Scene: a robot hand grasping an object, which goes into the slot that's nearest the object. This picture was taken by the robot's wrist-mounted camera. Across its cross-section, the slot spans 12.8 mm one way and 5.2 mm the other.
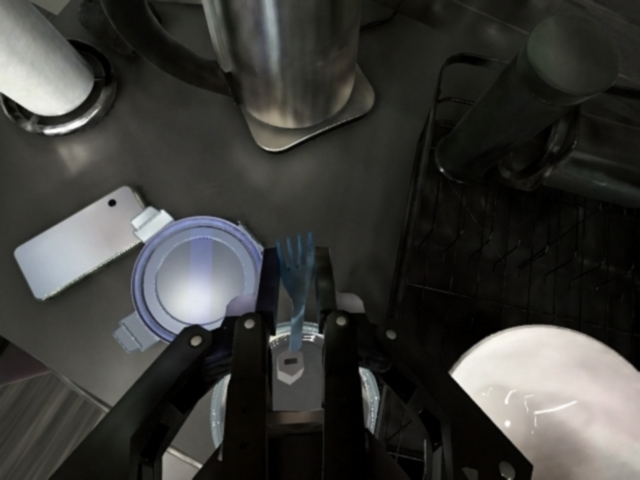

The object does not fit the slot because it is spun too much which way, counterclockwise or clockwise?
counterclockwise
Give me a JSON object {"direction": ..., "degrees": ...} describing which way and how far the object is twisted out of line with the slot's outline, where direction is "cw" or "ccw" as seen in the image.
{"direction": "ccw", "degrees": 15}
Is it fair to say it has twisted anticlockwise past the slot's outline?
Yes
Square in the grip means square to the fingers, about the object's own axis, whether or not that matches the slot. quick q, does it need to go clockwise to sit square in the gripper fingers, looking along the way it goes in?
yes
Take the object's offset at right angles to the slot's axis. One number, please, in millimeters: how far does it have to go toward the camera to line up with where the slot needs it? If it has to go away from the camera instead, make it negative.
+3.6 mm
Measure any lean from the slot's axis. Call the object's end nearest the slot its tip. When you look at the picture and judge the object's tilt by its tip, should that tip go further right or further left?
The tip should go further left.
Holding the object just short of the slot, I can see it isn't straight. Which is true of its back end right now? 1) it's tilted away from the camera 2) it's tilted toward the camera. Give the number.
2
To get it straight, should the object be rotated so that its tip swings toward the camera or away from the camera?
Toward the camera
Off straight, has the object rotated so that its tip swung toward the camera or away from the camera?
Away from the camera
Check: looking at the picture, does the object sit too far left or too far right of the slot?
Too far right
